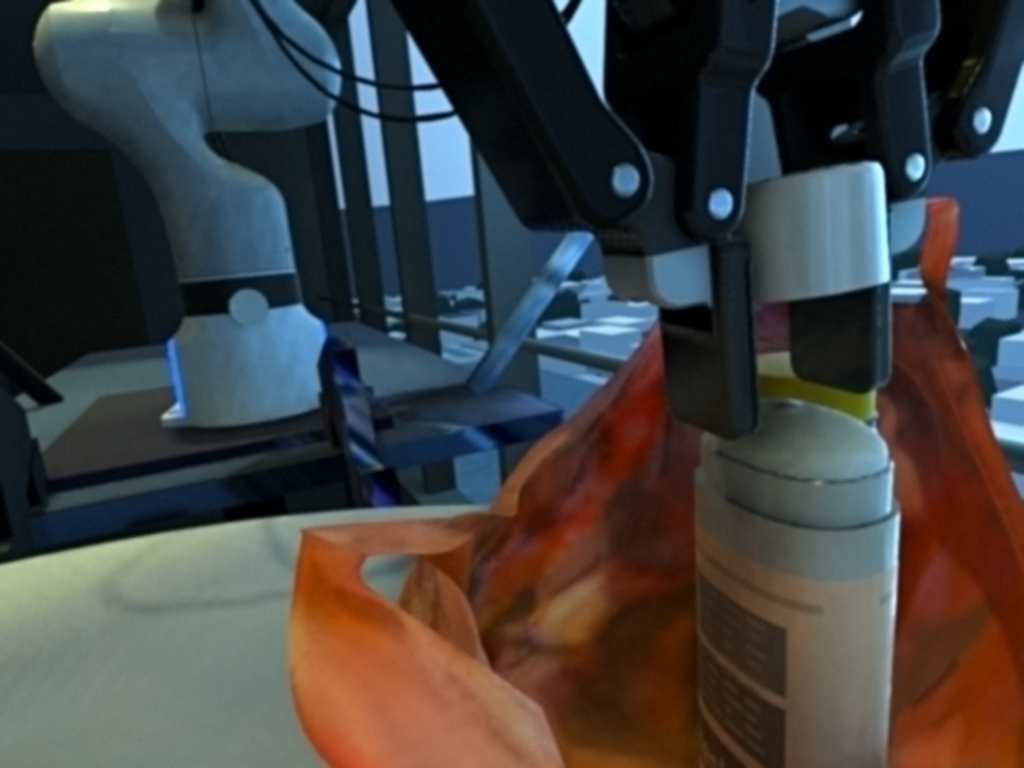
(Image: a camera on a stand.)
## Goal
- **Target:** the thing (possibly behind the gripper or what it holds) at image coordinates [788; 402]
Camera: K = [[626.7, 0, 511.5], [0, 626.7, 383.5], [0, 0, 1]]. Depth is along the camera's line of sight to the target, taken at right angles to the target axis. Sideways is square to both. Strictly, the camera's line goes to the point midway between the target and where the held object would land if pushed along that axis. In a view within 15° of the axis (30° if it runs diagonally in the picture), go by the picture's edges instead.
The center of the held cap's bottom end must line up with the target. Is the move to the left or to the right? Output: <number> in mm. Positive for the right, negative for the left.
3.7
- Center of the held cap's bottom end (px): (770, 291)
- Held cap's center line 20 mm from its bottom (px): (761, 191)
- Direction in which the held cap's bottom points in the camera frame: [0.17, 0.97, 0.18]
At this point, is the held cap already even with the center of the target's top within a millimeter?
No
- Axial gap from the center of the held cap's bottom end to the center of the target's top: 23.8 mm
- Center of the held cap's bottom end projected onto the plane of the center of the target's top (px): (769, 403)
